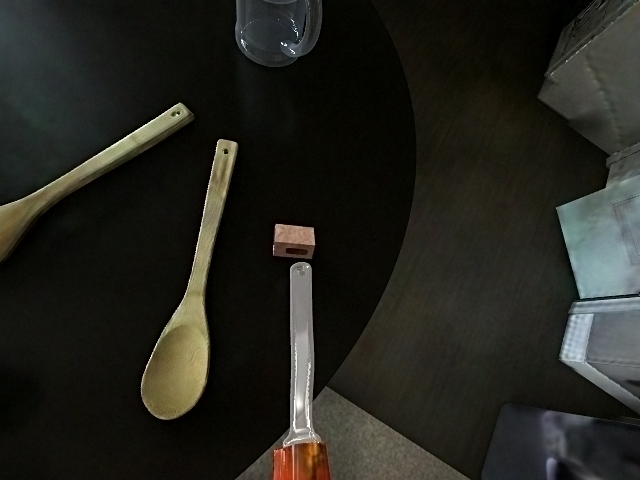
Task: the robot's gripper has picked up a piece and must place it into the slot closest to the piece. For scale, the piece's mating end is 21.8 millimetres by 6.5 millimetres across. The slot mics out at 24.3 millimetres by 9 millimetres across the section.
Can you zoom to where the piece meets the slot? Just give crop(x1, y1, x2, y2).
crop(220, 210, 340, 330)
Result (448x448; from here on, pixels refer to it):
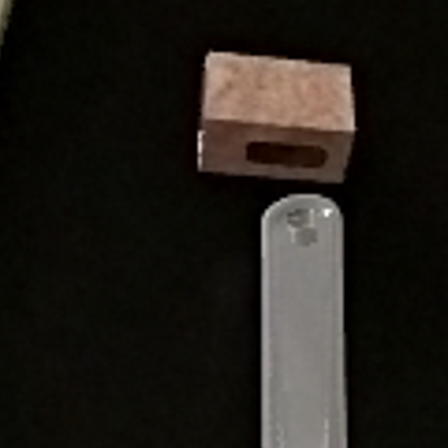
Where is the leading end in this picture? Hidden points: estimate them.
(301, 199)
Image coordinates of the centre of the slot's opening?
(285, 155)
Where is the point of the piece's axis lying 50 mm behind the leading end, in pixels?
(305, 329)
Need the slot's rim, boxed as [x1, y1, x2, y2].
[244, 141, 327, 168]
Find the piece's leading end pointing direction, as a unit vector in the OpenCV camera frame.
[-0.07, -0.56, 0.83]
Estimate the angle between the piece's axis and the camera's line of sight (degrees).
39°
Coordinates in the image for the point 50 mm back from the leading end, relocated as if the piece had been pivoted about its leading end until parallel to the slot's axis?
(306, 346)
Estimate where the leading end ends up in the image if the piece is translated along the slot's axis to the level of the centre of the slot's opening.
(300, 155)
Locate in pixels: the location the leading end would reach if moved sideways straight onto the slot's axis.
(286, 199)
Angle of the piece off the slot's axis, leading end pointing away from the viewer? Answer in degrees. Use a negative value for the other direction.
7
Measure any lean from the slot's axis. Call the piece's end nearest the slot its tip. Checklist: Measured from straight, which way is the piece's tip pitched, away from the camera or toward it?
The tip is pitched 7° away from the camera.
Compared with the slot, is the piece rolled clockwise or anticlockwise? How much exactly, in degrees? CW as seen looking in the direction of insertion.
anticlockwise, 16°
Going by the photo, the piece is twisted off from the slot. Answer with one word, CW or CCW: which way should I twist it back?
CW
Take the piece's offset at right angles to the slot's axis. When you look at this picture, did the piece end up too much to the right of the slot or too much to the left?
right
